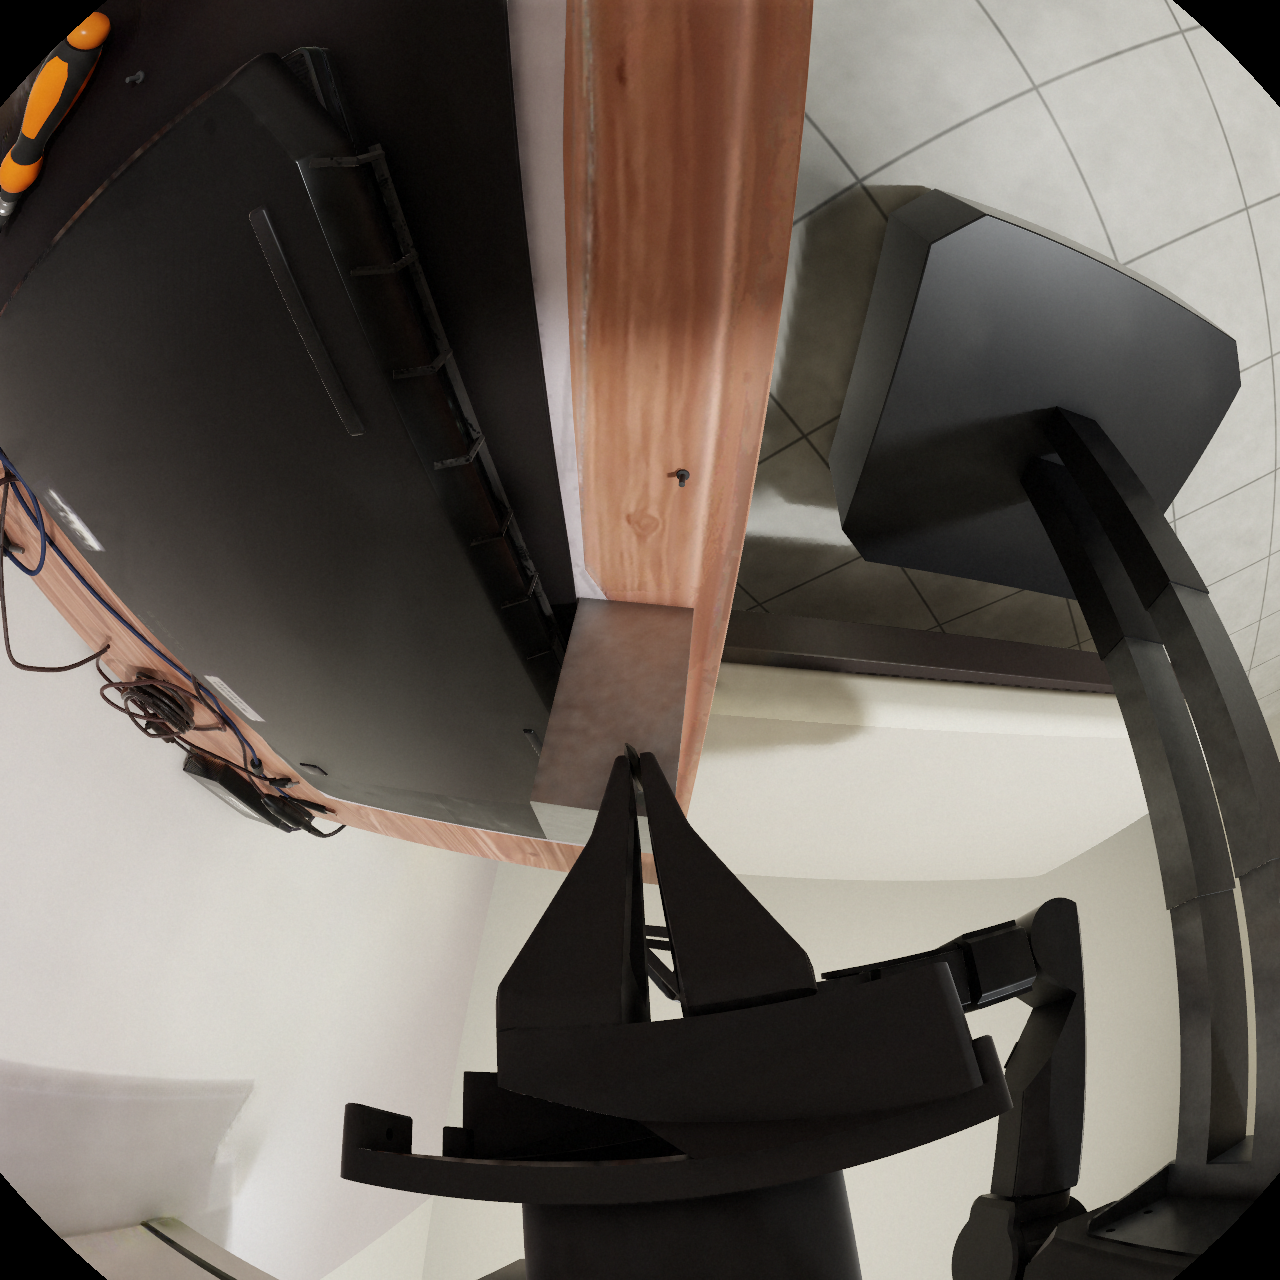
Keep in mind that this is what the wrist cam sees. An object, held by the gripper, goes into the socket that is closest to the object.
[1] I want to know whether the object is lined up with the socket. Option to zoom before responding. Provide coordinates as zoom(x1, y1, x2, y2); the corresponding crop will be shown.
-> zoom(580, 740, 700, 860)
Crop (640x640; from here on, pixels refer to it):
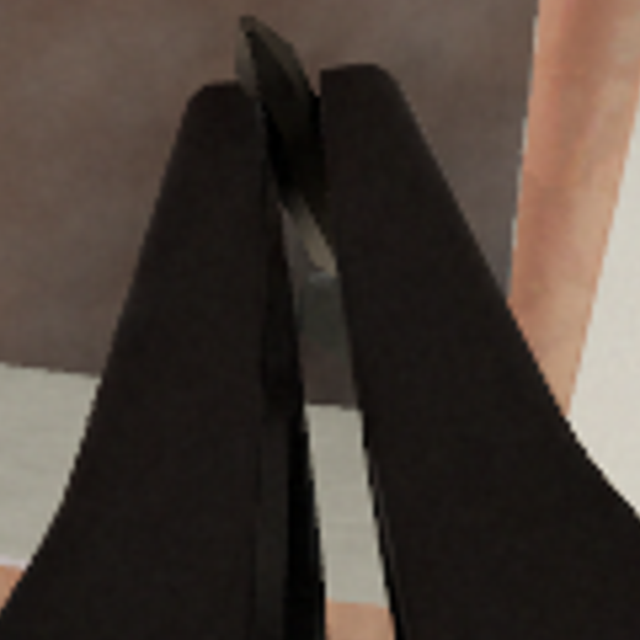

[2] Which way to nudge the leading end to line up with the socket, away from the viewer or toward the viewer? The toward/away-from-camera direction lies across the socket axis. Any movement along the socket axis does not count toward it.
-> Away

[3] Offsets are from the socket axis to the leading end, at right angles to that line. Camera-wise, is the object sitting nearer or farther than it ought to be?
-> nearer

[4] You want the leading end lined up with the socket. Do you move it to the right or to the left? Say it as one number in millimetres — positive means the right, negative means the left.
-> -0.1

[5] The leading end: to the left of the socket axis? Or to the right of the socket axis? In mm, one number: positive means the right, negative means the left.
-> +0.1

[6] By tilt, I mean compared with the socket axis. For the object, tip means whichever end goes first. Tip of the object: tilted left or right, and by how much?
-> Right by 10°

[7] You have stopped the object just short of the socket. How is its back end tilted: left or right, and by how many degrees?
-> Left, 10°

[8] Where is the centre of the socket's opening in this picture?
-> (349, 309)

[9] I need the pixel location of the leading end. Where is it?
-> (352, 246)

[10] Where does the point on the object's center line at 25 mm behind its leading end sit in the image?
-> (259, 50)

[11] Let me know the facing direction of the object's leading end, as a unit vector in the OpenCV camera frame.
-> [0.18, 0.58, 0.79]

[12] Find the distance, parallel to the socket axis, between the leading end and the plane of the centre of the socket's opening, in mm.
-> 17.9 mm

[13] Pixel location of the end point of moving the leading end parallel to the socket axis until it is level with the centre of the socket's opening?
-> (349, 364)

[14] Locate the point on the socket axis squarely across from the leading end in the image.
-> (352, 186)
